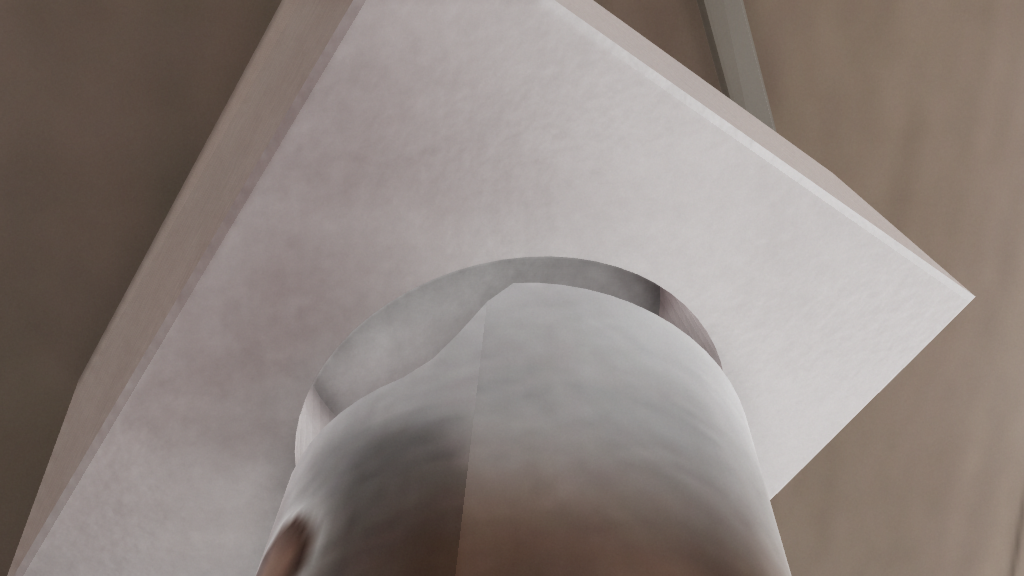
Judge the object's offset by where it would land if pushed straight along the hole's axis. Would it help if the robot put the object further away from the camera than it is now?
Yes
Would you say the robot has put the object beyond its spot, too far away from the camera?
No
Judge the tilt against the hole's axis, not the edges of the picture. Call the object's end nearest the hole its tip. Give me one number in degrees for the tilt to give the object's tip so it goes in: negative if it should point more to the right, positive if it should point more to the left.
+12°
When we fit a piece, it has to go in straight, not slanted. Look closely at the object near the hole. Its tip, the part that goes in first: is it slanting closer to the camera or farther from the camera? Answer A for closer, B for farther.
B
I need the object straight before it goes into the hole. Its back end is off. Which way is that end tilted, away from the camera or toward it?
Toward the camera.
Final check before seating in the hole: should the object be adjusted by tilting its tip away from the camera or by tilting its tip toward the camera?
It should be adjusted by tilting its tip 3° toward the camera.
